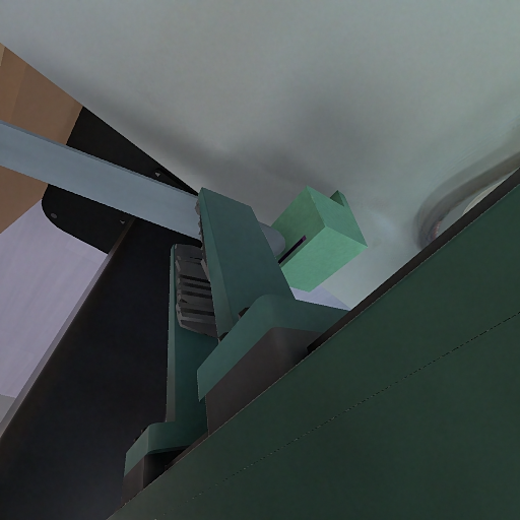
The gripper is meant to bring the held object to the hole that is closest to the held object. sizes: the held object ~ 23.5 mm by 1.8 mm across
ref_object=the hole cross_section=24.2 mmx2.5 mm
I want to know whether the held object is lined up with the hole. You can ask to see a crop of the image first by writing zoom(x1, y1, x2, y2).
zoom(100, 130, 340, 370)
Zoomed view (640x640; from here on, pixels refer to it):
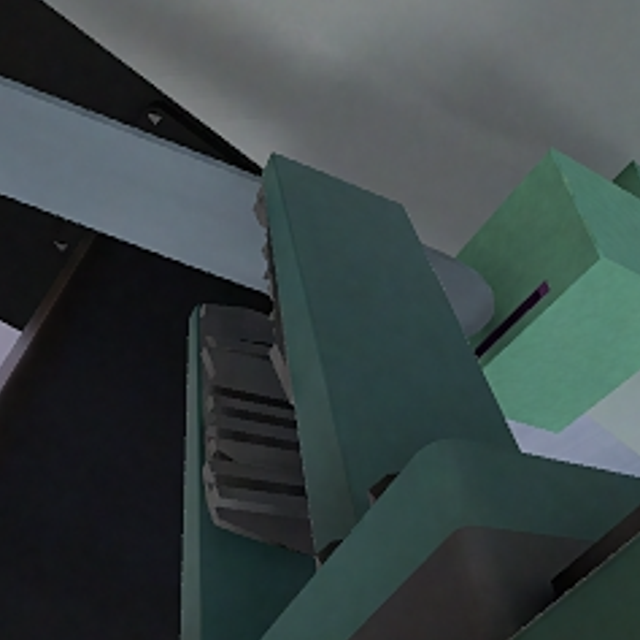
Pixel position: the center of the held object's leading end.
[483, 322]
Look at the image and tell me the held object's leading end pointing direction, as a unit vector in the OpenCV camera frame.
[0.81, 0.28, 0.52]
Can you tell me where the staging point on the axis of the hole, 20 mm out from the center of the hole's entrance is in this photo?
[422, 301]
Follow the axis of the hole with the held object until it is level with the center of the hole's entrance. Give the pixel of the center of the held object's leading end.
[486, 323]
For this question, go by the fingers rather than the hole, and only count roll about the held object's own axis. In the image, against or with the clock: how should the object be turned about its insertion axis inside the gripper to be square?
against the clock
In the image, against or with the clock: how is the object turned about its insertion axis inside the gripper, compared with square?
with the clock
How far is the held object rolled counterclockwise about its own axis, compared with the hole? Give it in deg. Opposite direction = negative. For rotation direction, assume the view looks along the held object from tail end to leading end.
-0.7
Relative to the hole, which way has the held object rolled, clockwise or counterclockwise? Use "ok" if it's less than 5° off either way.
ok
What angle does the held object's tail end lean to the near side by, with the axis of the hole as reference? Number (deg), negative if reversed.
-0.9
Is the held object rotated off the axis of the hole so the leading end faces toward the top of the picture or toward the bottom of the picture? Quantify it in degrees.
0.3° down
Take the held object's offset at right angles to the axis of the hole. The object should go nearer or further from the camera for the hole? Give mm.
Nearer, 5.6 mm.
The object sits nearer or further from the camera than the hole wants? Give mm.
Further, 5.6 mm.
